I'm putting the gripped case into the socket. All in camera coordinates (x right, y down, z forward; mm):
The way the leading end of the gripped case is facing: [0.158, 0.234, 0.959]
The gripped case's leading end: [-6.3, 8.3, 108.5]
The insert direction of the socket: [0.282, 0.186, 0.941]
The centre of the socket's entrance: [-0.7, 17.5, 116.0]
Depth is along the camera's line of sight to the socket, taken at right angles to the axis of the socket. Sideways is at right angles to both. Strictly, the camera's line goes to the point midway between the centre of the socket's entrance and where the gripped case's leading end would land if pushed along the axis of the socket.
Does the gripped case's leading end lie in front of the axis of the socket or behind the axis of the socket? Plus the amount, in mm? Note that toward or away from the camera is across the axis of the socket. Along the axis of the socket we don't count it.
behind, 4.6 mm
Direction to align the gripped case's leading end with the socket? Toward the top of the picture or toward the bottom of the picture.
down
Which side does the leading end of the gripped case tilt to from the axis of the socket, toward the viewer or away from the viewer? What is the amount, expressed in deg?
away, 6.4°
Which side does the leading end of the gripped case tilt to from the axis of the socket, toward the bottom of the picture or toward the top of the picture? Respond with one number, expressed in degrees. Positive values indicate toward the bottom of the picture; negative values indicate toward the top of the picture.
4.2
